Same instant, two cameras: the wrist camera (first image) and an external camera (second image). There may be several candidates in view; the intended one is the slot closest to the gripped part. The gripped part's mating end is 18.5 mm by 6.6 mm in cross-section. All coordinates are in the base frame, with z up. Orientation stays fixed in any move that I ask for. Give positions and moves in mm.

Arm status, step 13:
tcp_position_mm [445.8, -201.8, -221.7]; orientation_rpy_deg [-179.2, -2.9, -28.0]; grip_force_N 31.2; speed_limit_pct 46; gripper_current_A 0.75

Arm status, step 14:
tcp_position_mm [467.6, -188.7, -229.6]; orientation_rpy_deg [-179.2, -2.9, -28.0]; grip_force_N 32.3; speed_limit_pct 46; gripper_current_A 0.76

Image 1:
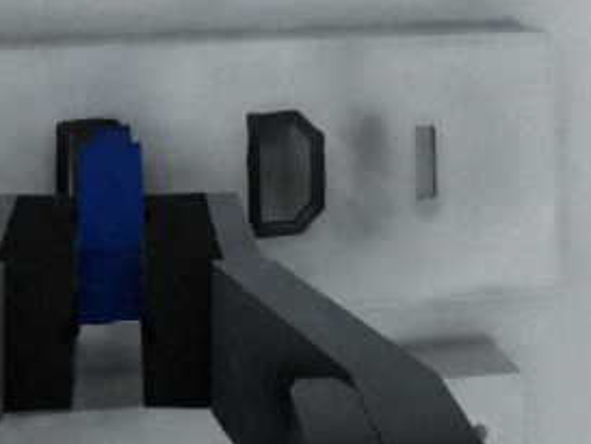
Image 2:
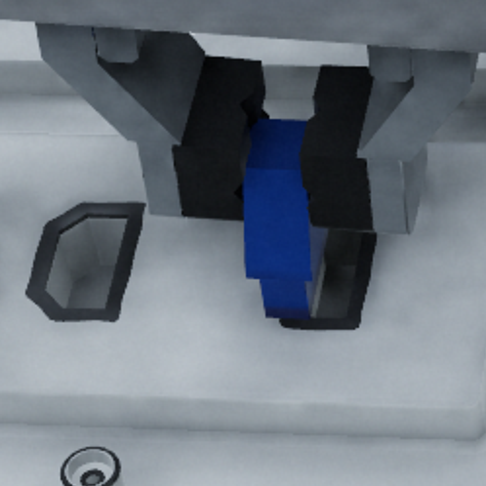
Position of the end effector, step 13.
[445.8, -201.8, -221.7]
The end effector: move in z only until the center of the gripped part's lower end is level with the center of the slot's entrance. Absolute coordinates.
[467.6, -188.7, -231.0]
